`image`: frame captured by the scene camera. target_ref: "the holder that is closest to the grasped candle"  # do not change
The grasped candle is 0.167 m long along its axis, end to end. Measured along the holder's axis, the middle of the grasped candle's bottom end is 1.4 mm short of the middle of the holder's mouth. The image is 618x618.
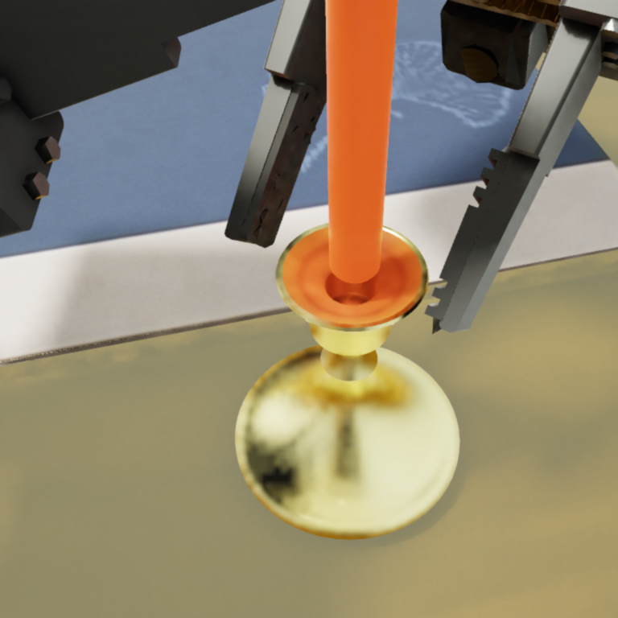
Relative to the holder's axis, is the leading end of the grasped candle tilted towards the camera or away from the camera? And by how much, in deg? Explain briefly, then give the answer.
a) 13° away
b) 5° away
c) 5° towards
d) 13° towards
If it were straight, the grasped candle would be seen about 45° from end-on
It's seen about 40° from end-on
Its rear end leans 45 - 40 = 5° towards the camera, so its leading end points away from the camera
Answer: b

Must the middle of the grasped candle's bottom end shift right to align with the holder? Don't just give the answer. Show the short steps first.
Leading end at [354, 265], holder at [351, 270]
Gap along the axis ≈ 1.4 mm
Pushed straight in, it lands at [354, 269]
Its miss has a component of 2.7 px right
Scale that way ≈ 4.37 px/mm
Offset = 2.7 / 4.37 = 0.6 mm
Answer: No

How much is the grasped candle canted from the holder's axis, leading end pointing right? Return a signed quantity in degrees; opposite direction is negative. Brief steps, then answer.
Leading end at [354, 265]
50 mm back along its center line: [359, 81]
If it were straight, that would be at [361, 65]
The difference has a component of 1.7 px left
At about 5.73 px/mm, that's 1.7 / 5.73 = 0.3 mm
Its rear end leans asin(0.3 / 50) = 0° that way
Answer: 0
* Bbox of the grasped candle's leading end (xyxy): [329, 246, 380, 285]
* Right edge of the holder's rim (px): [419, 272]
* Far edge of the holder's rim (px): [353, 225]
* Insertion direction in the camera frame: [0.02, 0.66, 0.75]
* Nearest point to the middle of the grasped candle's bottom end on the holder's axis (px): [352, 266]
